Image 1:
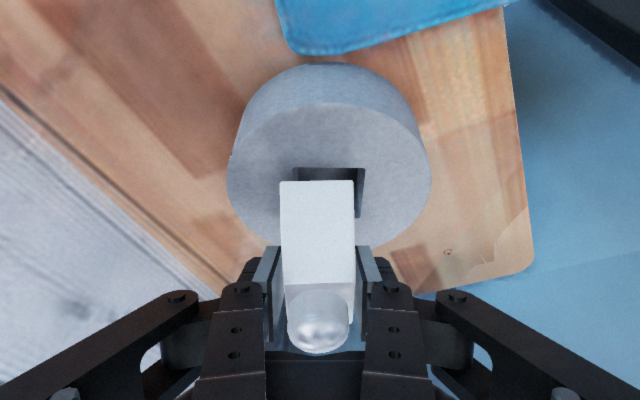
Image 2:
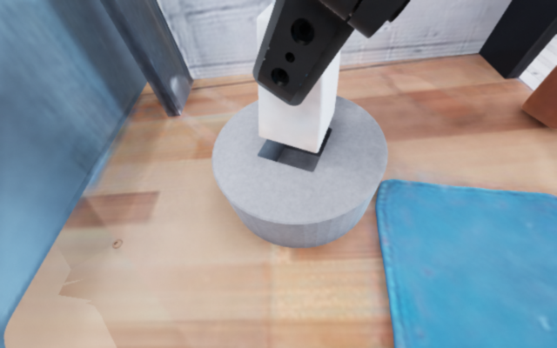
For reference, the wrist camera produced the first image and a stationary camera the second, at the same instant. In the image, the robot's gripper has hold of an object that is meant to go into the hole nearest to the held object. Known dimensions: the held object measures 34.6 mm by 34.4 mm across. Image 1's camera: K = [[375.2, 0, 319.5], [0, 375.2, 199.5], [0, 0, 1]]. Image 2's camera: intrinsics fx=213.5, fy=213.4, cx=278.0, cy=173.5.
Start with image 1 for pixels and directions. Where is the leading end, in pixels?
(317, 208)

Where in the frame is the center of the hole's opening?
(328, 194)

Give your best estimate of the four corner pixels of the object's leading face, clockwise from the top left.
(279, 180), (353, 178), (351, 232), (286, 234)

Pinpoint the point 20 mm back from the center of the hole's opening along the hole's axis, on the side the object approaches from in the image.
(328, 223)

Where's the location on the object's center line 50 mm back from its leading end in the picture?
(317, 290)

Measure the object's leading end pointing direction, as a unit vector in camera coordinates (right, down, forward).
[0.00, -0.63, 0.78]

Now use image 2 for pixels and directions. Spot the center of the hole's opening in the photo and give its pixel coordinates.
(295, 141)

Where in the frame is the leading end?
(297, 124)

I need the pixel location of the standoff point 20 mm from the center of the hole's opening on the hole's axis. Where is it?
(293, 116)

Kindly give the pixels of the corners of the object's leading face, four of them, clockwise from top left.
(281, 98), (334, 111), (317, 154), (258, 137)

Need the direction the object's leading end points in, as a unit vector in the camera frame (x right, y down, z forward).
[0.03, 0.53, 0.85]

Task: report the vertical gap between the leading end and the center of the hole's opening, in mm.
10 mm

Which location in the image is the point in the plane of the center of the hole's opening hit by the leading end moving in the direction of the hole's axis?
(298, 135)

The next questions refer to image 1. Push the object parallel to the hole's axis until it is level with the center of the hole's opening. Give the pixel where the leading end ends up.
(317, 194)

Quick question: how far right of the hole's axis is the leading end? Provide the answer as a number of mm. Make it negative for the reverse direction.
-5

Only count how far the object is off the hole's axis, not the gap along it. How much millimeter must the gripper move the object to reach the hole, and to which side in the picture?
5 mm to the right

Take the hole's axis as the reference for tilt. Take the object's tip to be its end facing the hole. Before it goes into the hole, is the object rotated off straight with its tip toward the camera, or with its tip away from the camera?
It's rotated with its tip away from the camera.

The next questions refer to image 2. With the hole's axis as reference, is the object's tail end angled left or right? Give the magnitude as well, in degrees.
Right, 5 deg

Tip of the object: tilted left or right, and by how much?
Left by 5°
